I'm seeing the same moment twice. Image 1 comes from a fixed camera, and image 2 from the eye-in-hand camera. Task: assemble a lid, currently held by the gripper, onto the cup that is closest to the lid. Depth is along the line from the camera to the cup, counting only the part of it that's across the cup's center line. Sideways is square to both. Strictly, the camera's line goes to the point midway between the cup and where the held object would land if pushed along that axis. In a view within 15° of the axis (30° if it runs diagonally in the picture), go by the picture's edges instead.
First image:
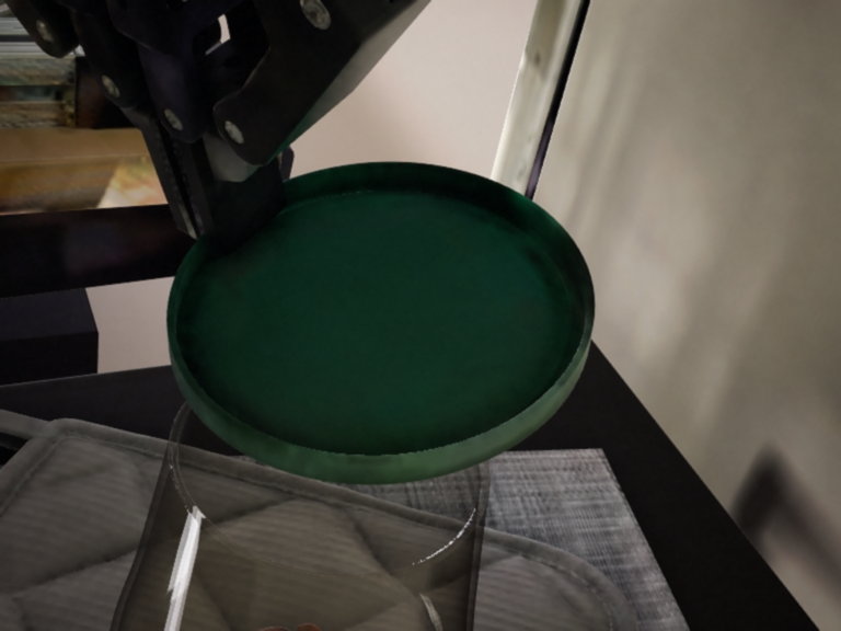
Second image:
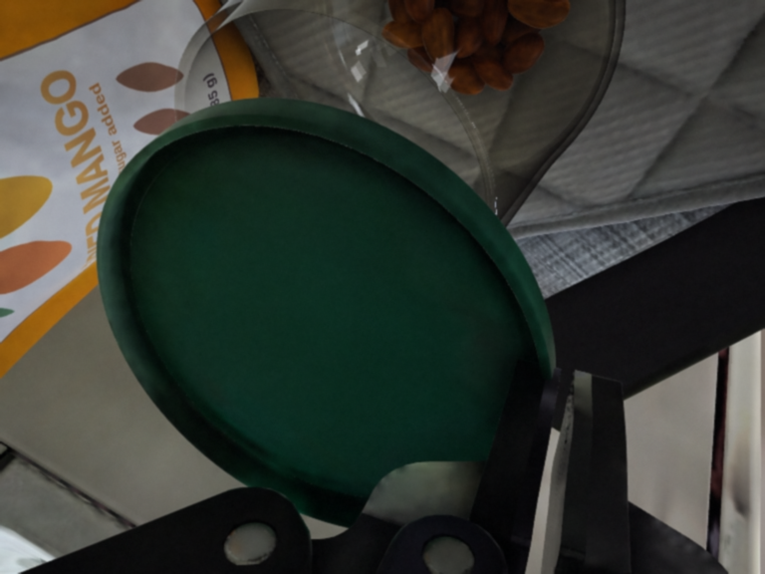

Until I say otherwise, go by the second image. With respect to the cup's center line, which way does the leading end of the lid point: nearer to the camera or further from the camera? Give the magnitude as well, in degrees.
further, 12°
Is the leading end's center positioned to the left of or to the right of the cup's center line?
right
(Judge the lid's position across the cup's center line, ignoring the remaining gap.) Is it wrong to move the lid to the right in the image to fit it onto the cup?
Yes
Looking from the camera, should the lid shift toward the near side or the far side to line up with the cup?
Near side
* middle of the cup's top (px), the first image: (332, 452)
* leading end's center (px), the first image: (381, 315)
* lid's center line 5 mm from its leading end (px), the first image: (381, 299)
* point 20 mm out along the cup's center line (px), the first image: (346, 383)
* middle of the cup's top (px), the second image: (323, 182)
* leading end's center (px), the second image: (313, 341)
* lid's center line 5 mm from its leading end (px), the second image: (301, 357)
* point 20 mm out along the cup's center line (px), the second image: (271, 246)
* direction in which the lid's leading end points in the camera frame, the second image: [0.35, -0.52, 0.78]
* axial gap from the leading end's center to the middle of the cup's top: 2.4 cm
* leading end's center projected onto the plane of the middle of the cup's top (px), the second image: (365, 261)
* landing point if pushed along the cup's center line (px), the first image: (364, 396)
